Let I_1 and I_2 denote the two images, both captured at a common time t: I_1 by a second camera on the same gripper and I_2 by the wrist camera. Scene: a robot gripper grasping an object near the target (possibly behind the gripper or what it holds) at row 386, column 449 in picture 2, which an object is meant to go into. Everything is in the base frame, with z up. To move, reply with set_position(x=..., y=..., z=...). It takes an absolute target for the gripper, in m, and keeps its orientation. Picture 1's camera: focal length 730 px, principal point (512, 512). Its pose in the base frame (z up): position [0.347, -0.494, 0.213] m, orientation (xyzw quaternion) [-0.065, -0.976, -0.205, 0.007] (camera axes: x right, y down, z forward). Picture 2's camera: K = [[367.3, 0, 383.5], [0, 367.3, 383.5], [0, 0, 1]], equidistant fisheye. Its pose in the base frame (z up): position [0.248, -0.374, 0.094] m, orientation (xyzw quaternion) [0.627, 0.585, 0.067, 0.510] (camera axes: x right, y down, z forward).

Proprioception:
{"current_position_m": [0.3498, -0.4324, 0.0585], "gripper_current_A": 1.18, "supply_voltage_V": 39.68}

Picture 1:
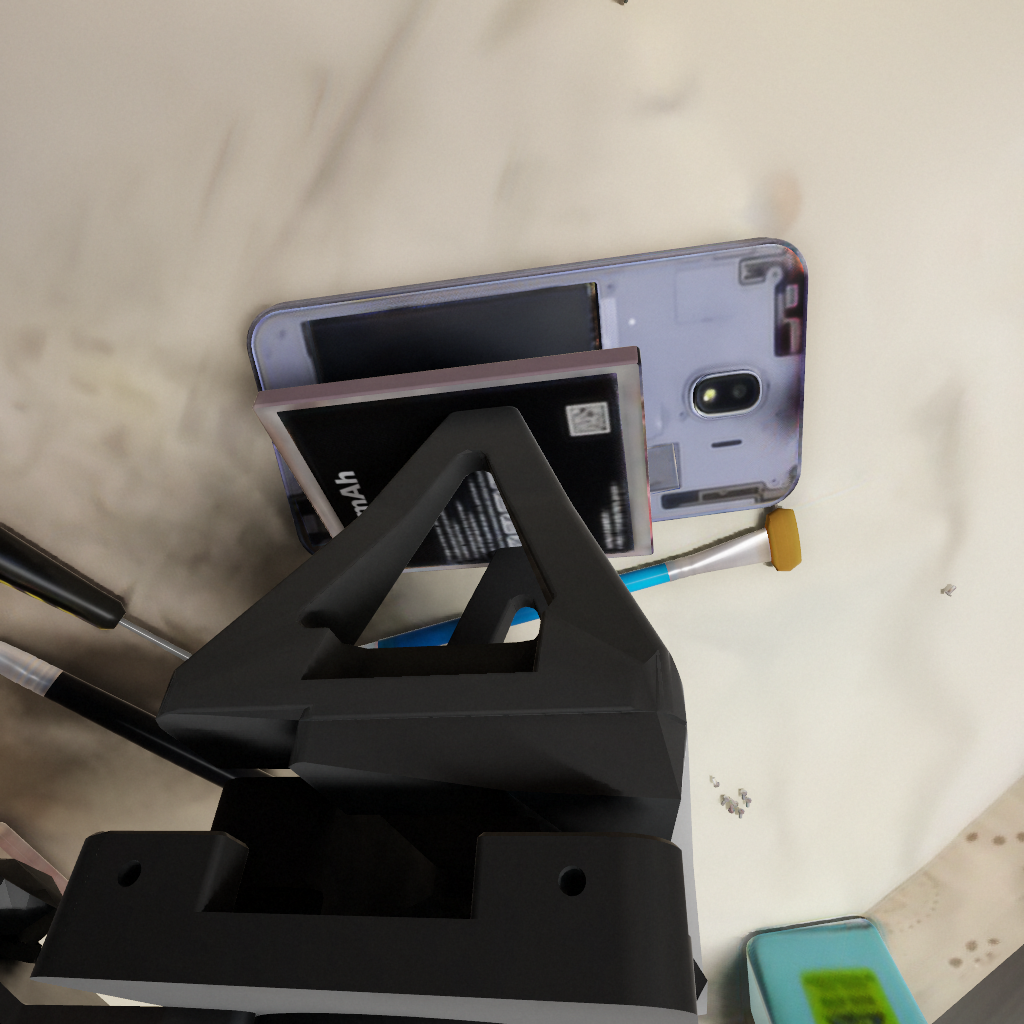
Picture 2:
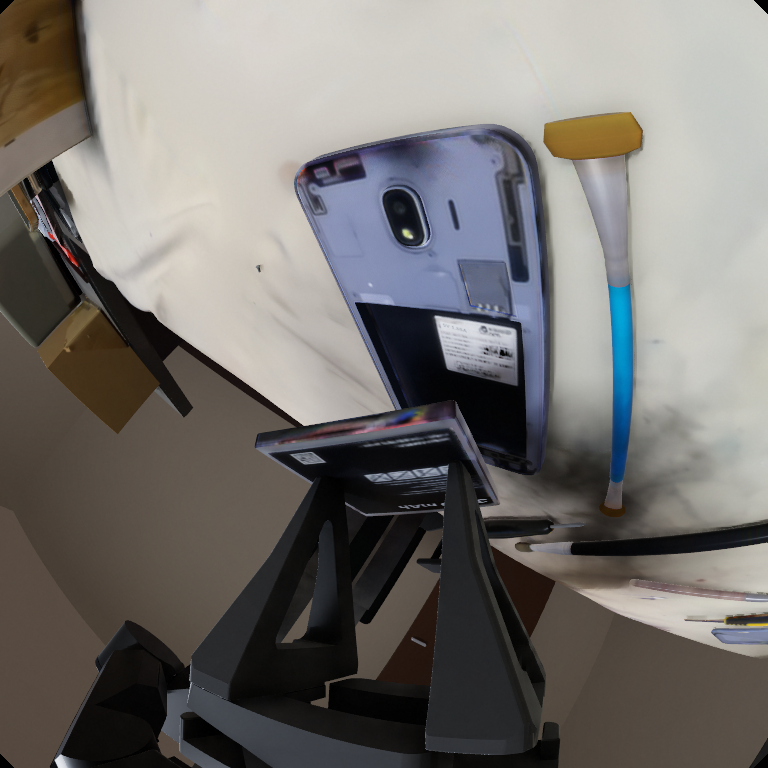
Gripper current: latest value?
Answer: 1.18 A
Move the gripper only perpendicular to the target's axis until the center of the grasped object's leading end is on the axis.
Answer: set_position(x=0.3517, y=-0.4328, z=0.0585)
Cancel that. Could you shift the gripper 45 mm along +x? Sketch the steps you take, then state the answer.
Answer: Now at [0.3498, -0.4324, 0.0585]
Move by [0.0450, 0.0000, 0.0000]
x: 0.3498 + 0.0450 = 0.3948
y: -0.4324 + 0.0000 = -0.4324
z: 0.0585 + 0.0000 = 0.0585
Answer: set_position(x=0.3948, y=-0.4324, z=0.0585)
